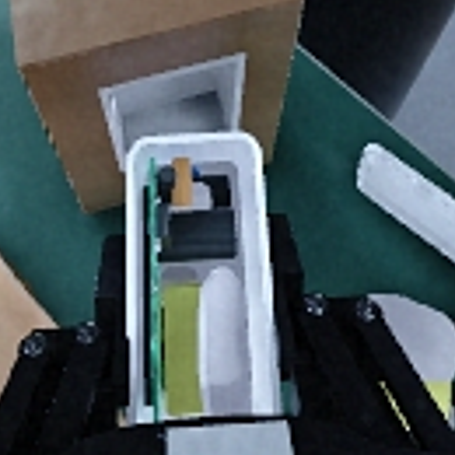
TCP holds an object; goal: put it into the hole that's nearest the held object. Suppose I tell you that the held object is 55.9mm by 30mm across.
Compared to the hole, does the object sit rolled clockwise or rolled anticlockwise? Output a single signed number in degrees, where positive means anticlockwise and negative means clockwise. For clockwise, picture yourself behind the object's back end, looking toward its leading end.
0.4
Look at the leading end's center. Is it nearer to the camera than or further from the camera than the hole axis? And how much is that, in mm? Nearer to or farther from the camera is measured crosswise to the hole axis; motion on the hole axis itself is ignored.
Can't tell exactly from this view: probably between 7.0 mm nearer and 5.0 mm further. A closer look or another angle would help.
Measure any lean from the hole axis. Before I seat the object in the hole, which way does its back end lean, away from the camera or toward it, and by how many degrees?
Away from the camera, by 11.4 degrees.
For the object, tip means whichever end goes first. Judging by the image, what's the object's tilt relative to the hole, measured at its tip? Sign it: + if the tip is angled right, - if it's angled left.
12.0°
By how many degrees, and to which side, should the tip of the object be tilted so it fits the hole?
12.0° to the left
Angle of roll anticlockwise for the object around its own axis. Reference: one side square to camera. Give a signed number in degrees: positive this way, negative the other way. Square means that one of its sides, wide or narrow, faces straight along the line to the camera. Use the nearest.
-0.8
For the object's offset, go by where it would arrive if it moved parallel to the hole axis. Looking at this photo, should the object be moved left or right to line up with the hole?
It should be moved left.
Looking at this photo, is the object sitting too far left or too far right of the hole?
It's sitting too far right.
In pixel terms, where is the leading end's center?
[192, 146]
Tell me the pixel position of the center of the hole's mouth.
[177, 119]
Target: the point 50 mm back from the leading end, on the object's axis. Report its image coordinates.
[201, 387]
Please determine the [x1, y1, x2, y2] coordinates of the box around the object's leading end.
[132, 130, 253, 159]
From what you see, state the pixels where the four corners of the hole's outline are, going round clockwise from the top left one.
[109, 93], [237, 60], [230, 139], [127, 167]
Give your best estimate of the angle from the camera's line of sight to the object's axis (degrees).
84.5°
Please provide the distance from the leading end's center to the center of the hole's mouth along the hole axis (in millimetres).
7.8 mm
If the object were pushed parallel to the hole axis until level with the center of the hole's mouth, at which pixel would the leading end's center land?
[184, 116]
